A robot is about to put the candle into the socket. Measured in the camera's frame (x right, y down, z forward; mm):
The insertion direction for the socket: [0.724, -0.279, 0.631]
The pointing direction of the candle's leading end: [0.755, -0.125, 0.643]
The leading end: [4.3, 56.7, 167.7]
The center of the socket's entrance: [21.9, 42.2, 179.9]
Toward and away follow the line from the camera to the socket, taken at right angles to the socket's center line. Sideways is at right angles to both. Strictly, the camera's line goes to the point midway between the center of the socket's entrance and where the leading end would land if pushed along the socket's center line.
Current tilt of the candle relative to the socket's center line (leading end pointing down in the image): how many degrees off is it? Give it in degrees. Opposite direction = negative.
7.8

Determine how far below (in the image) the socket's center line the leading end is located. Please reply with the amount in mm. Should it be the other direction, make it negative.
5.3

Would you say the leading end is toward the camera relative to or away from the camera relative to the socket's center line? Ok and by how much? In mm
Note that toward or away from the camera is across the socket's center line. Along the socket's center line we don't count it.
away, 6.4 mm
